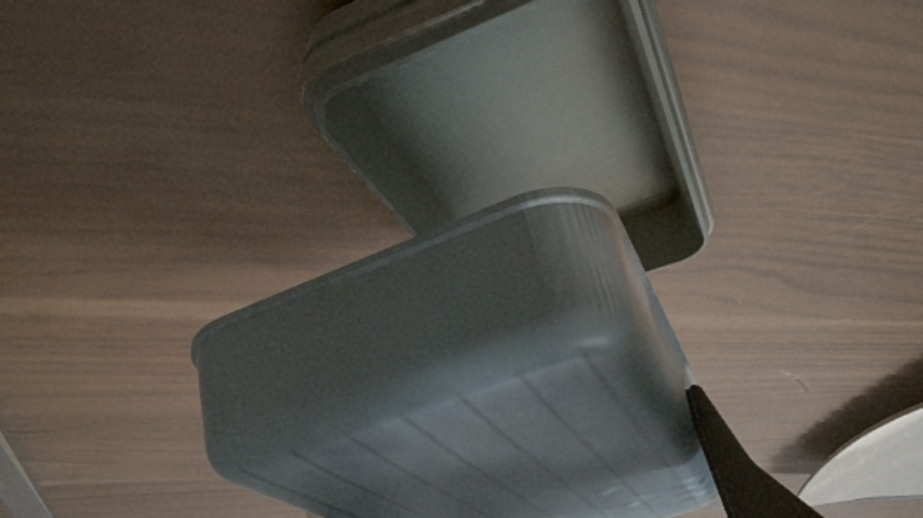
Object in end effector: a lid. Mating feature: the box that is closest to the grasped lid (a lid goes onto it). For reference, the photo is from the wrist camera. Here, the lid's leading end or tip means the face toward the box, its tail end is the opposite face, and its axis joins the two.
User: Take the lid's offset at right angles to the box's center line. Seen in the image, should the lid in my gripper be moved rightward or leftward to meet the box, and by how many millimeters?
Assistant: Rightward, 18.5 mm

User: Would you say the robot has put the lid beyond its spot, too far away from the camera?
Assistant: No

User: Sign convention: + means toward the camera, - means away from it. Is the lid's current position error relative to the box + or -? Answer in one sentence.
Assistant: The error is +.

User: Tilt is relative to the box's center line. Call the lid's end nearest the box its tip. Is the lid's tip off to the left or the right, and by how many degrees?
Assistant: The left, 3°

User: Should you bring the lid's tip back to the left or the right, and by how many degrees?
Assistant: The right, 3°

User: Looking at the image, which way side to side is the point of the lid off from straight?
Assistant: Left
